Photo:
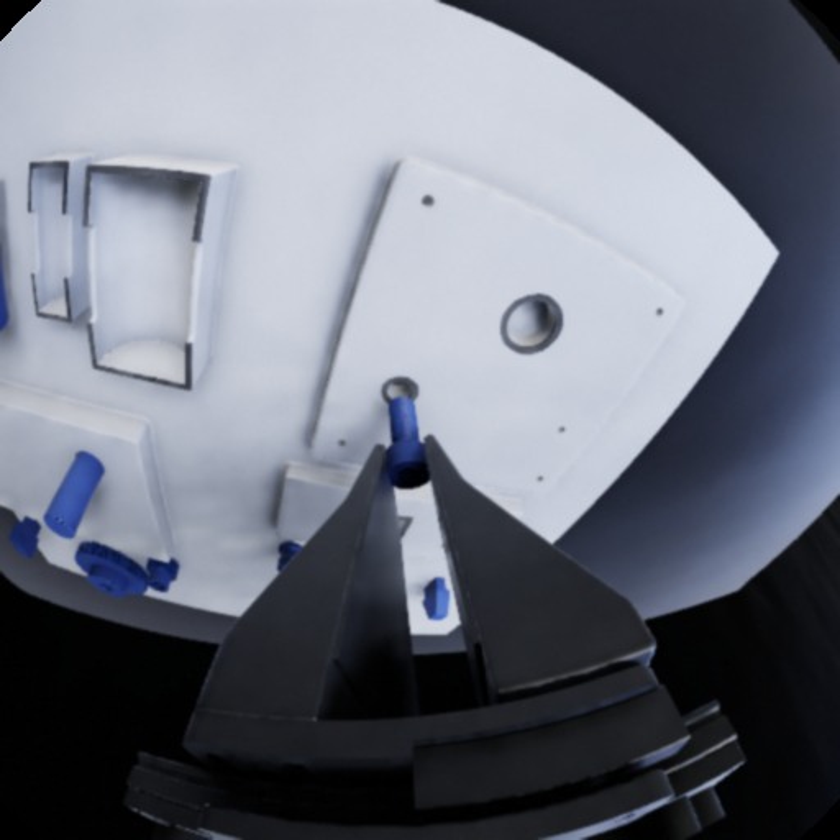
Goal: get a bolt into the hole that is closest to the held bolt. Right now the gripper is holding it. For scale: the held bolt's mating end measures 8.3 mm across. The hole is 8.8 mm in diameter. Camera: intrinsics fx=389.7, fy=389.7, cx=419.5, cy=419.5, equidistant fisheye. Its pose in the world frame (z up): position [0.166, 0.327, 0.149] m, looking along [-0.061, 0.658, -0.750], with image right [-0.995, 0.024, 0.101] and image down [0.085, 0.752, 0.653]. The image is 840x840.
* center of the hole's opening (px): (400, 391)
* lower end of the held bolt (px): (401, 406)
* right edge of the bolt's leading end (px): (414, 404)
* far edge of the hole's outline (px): (401, 402)
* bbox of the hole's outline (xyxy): [387, 381, 413, 402]
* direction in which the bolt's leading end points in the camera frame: [-0.11, -0.70, 0.71]
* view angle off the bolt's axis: 43 deg
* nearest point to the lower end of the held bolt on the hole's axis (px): (401, 407)
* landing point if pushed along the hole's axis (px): (400, 391)
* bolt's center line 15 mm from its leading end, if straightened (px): (405, 438)
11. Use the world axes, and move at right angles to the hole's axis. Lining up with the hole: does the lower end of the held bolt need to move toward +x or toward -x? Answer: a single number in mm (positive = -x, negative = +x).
0
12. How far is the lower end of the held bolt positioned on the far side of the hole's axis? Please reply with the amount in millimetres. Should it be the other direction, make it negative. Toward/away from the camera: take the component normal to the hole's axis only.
0
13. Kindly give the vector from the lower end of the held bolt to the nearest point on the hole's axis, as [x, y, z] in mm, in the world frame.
[0.0, 0.4, 0.0]
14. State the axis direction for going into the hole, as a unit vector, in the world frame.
[0.00, 0.00, -1.00]
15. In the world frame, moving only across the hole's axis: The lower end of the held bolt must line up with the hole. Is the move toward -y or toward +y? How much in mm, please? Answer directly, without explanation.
0 mm
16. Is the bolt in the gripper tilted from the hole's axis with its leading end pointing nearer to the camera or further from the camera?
nearer
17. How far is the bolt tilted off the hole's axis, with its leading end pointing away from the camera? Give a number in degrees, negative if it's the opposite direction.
-4
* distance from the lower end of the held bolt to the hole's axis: 0 mm
